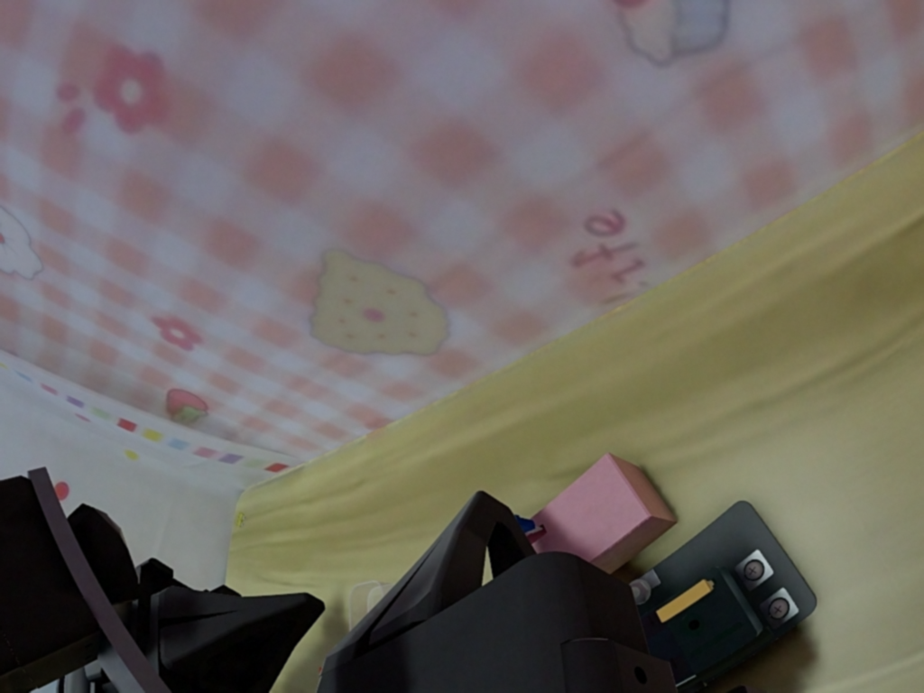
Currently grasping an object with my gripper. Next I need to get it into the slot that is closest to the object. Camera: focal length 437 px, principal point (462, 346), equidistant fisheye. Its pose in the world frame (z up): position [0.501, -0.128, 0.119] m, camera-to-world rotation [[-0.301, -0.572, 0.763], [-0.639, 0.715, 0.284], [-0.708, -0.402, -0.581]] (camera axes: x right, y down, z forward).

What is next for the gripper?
Turn the object 15.5° counterclockwise, as seen from its back end. Shift the object 2.9 mm down in the image. Then push it straight in.
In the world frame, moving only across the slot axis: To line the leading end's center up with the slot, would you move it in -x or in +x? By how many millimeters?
-x, 2.3 mm
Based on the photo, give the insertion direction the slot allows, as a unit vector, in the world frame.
[0.00, 0.00, -1.00]
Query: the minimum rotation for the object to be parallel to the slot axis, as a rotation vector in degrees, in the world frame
[0, -1, 0]
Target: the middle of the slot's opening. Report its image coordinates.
(527, 541)
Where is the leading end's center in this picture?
(528, 534)
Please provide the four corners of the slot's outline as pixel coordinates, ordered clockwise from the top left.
(508, 550), (542, 523), (547, 532), (512, 559)
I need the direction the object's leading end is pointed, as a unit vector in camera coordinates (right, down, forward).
[0.71, 0.42, 0.56]
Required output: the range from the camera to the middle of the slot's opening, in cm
17.1 cm
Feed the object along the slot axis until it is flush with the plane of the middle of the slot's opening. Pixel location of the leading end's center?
(528, 534)
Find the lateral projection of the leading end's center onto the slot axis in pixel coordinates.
(527, 541)
